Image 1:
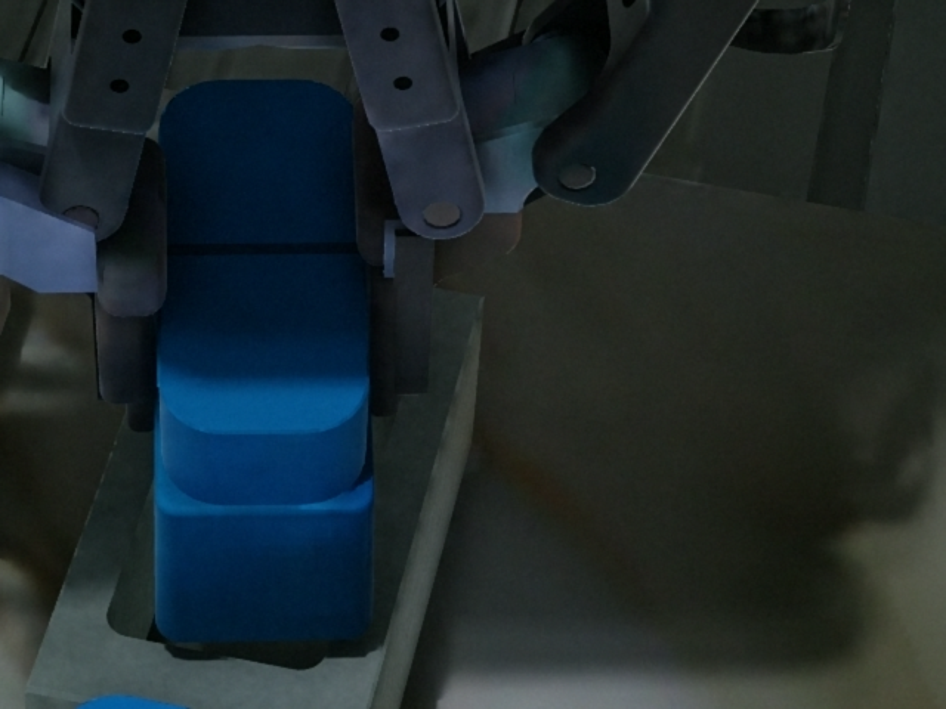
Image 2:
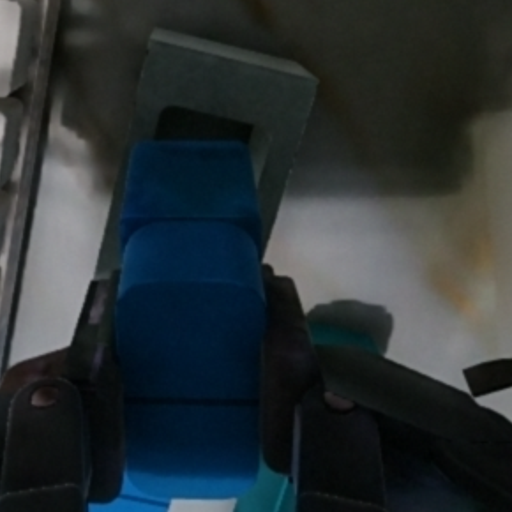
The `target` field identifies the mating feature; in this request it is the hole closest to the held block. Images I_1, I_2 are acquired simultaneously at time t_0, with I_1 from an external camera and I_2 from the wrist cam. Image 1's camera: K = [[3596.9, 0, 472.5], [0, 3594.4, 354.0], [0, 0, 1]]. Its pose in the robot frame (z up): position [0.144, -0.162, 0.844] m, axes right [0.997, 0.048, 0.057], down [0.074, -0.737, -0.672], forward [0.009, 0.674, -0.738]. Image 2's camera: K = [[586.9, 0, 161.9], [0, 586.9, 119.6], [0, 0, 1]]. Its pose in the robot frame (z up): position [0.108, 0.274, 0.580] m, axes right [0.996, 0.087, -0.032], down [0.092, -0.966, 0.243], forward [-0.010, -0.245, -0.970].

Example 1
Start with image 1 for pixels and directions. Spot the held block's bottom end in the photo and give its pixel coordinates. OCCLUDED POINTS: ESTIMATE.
(261, 458)
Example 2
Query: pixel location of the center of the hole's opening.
(261, 490)
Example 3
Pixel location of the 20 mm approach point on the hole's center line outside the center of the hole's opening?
(263, 406)
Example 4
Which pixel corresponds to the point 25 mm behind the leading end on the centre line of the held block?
(261, 370)
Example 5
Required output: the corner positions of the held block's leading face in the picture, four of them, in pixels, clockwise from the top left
(155, 286), (360, 284), (373, 640), (155, 644)
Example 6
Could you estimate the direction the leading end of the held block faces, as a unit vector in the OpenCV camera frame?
[-0.05, 0.55, 0.84]
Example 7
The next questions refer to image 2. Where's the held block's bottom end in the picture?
(190, 240)
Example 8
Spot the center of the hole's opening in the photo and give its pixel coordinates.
(191, 216)
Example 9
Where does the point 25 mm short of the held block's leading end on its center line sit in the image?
(191, 297)
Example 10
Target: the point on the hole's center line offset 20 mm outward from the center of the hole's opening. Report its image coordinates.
(192, 246)
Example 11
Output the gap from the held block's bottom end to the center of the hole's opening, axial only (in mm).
11 mm
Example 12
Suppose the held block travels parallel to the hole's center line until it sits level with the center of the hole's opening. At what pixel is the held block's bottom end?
(190, 224)
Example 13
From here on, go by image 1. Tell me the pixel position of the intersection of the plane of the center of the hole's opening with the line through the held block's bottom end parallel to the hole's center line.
(260, 503)
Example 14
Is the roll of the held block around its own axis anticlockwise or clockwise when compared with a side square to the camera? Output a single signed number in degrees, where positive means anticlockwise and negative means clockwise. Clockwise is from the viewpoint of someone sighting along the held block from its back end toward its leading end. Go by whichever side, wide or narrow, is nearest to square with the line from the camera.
1.0
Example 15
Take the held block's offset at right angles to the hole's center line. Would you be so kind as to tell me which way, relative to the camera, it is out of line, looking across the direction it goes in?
Toward the camera
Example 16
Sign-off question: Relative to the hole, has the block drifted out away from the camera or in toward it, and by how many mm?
In toward the camera, 3 mm
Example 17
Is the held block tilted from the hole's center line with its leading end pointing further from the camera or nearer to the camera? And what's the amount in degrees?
Further, 9.1°
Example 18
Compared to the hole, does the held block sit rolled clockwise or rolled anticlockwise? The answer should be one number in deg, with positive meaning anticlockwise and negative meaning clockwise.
14.7
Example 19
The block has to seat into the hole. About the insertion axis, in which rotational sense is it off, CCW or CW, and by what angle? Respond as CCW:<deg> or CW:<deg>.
CCW:14.7
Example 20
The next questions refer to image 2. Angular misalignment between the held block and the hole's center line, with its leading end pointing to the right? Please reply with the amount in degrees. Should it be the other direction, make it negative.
1.1
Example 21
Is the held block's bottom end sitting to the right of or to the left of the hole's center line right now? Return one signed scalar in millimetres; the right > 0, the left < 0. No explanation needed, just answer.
0
